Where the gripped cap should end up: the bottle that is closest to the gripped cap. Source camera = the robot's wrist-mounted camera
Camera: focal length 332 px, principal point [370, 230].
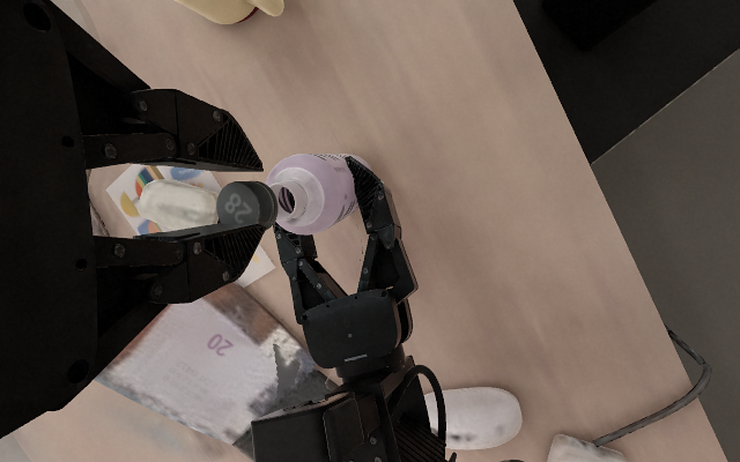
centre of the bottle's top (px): [279, 202]
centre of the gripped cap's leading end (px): [256, 206]
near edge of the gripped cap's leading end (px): [278, 200]
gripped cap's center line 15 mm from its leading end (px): [239, 208]
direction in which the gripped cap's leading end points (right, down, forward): [0.30, -0.11, 0.95]
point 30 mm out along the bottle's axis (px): [254, 209]
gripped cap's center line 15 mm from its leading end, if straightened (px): [242, 210]
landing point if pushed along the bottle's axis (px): [273, 202]
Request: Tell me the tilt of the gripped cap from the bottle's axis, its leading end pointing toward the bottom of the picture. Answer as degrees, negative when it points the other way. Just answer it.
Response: 7.0
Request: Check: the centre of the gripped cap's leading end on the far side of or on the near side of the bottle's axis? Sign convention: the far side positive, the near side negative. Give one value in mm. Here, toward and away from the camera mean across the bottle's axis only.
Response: 4.3
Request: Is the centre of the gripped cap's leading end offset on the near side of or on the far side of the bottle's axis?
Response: far side
